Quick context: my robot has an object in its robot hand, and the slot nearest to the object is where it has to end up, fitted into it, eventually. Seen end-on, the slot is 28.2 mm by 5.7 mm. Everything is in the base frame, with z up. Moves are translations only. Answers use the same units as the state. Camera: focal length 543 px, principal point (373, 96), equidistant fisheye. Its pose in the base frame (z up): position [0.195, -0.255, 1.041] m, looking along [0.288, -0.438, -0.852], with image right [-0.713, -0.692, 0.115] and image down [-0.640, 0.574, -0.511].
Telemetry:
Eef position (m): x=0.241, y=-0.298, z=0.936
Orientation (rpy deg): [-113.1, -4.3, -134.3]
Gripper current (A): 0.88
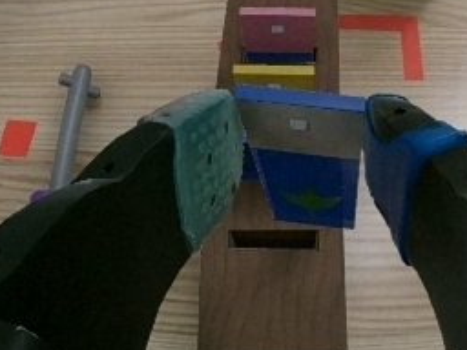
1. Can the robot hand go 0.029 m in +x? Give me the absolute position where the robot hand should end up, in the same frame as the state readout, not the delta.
x=0.270, y=-0.298, z=0.936
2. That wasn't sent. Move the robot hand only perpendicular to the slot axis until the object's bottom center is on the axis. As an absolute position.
x=0.246, y=-0.284, z=0.936
